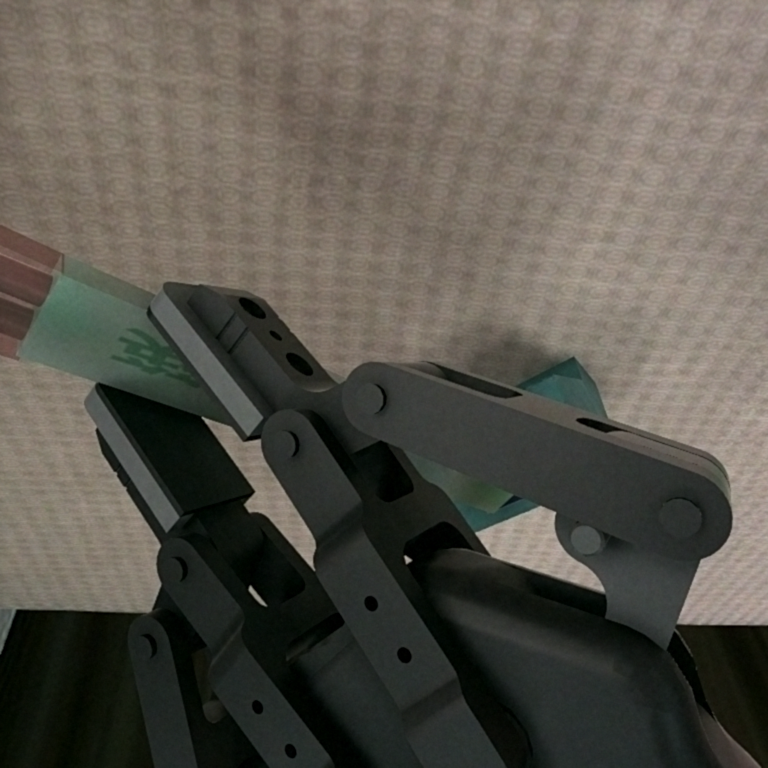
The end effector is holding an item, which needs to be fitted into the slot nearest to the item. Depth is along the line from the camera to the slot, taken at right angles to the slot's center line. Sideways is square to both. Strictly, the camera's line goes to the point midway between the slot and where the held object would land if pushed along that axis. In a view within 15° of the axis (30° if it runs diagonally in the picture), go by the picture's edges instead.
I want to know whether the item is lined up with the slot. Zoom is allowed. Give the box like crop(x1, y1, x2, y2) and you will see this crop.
crop(450, 440, 570, 560)
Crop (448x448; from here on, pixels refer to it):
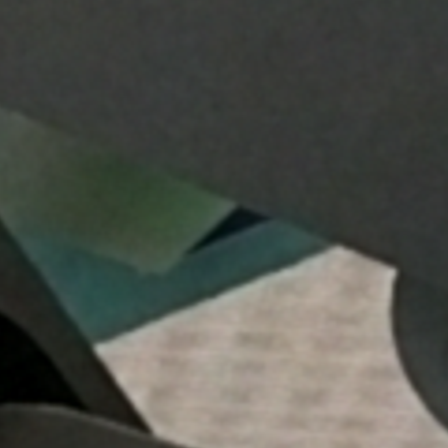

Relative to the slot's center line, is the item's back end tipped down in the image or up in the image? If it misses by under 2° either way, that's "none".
Up

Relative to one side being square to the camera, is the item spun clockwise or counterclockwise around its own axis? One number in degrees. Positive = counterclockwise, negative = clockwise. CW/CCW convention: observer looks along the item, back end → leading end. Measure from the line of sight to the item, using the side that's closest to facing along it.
-32

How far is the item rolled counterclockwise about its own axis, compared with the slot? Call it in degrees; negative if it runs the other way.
18

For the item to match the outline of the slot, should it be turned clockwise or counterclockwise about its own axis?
Clockwise

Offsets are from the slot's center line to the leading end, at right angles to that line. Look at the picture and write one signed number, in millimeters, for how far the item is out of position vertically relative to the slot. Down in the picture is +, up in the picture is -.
-1.7 mm

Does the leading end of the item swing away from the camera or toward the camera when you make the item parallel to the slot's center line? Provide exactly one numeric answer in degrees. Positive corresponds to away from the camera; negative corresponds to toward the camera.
11
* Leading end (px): (223, 169)
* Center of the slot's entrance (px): (230, 186)
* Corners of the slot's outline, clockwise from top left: (111, 188), (315, 98), (355, 184), (147, 271)
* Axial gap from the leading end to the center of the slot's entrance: 2.7 mm
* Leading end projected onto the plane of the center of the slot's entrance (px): (232, 166)
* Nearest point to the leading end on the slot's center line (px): (221, 189)
